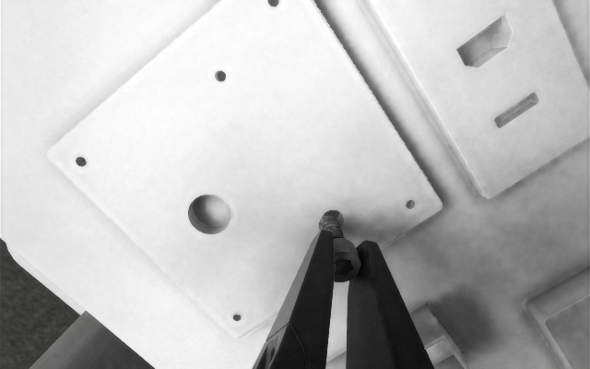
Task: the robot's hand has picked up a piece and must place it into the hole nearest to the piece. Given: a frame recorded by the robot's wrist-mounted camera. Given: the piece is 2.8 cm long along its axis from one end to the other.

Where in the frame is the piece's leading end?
(328, 223)
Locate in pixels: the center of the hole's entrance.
(332, 220)
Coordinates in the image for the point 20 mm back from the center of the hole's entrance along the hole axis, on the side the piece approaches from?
(340, 244)
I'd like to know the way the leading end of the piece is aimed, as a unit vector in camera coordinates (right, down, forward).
[-0.07, -0.40, 0.91]
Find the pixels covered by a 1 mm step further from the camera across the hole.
2.2
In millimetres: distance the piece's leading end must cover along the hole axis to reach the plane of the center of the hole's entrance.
1.5 mm
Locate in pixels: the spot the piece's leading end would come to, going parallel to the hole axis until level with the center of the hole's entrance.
(327, 221)
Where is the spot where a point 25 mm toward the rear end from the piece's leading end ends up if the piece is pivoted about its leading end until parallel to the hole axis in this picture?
(338, 256)
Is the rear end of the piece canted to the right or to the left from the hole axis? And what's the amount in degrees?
0 degrees
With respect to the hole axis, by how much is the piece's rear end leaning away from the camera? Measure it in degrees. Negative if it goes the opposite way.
5
